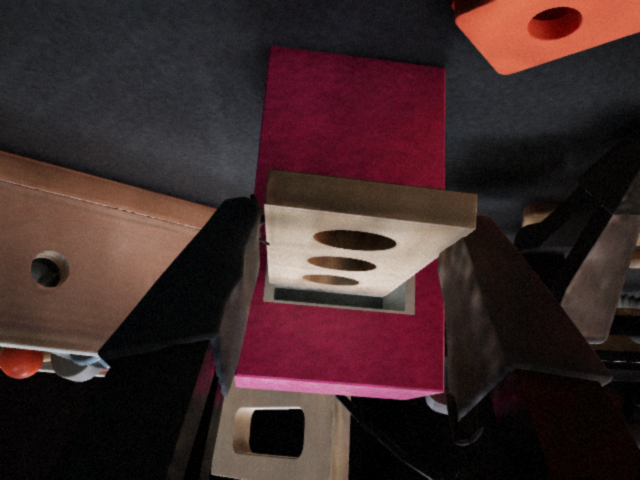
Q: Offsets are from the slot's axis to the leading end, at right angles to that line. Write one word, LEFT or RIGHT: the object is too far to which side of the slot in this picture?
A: LEFT
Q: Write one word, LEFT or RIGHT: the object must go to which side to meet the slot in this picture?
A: RIGHT
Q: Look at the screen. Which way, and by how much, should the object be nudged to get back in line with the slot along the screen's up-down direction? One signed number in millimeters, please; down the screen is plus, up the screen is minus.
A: +1.5 mm
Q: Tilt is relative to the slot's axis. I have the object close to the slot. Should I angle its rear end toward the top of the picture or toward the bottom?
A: Top
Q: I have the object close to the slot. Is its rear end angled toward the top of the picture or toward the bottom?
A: Bottom
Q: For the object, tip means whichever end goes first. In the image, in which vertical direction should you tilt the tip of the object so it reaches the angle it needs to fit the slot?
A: Down
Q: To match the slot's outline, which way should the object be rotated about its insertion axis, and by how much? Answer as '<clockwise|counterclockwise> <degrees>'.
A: counterclockwise 2
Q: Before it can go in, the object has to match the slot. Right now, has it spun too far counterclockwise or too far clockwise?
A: clockwise
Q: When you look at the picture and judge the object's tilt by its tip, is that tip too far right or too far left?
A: The tip is too far right.
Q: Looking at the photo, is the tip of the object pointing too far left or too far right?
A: It's pointing too far right.
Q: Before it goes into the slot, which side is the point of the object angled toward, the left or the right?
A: It's angled toward the right.
